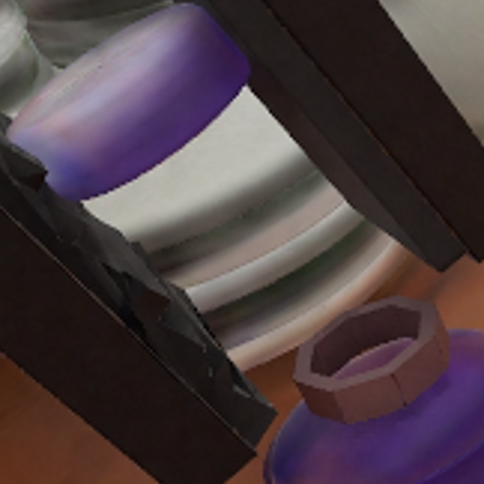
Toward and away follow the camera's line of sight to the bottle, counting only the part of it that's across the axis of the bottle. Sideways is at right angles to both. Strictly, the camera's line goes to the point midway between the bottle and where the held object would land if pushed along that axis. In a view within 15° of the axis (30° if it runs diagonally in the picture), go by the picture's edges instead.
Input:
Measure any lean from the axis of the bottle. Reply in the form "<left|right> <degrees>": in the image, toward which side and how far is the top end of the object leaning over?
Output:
left 14

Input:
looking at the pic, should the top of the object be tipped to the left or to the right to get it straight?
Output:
right

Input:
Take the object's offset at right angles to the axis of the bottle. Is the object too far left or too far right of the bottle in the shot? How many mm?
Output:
Left, 7.1 mm

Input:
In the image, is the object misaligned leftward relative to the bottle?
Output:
Yes
